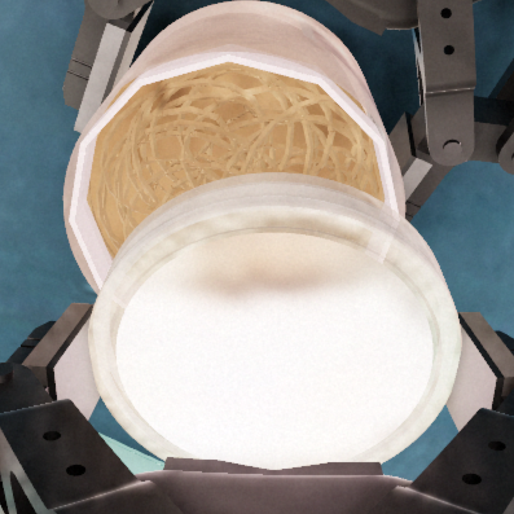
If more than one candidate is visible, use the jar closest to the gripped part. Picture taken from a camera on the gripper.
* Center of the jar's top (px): [227, 221]
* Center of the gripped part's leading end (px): [274, 333]
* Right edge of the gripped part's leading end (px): [445, 335]
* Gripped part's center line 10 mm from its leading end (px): [274, 360]
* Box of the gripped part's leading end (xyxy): [102, 172, 448, 449]
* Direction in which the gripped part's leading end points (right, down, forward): [0.04, -0.40, 0.92]
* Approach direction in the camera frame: [0.01, -0.40, 0.92]
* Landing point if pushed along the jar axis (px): [274, 317]
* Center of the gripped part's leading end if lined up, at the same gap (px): [226, 234]

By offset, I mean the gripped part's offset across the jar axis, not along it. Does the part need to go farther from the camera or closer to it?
Closer to the camera, by 26.6 mm.

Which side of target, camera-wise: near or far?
Far.

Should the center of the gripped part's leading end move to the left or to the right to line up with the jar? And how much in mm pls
11.5 mm left

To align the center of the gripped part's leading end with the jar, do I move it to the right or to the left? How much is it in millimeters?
11.5 mm left

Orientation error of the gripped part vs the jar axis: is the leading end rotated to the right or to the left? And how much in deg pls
1.7 deg right

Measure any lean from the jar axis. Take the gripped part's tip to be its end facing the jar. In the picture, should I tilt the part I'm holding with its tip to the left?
Yes

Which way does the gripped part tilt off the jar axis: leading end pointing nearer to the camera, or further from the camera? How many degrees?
0.2 deg nearer
